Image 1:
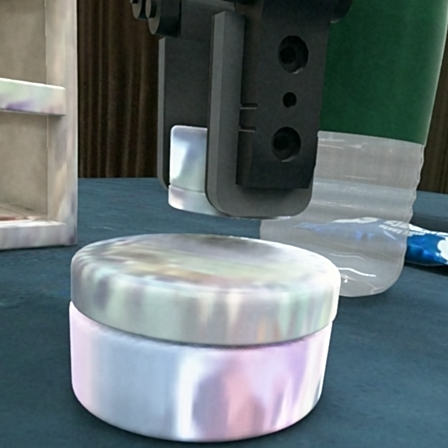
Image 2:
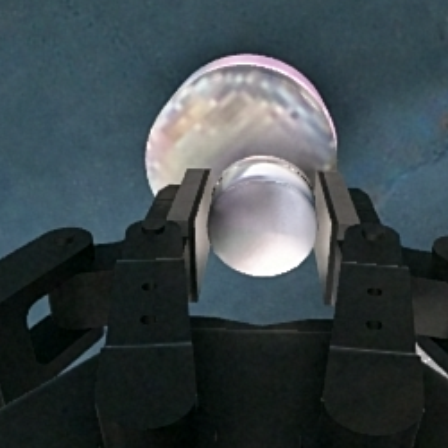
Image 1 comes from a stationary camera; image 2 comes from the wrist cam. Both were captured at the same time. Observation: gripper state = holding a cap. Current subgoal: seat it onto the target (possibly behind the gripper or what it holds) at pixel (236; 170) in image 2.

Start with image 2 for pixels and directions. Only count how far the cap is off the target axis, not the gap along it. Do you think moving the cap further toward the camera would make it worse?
No

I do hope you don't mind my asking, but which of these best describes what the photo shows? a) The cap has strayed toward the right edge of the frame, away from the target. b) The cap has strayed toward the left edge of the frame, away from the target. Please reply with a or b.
a
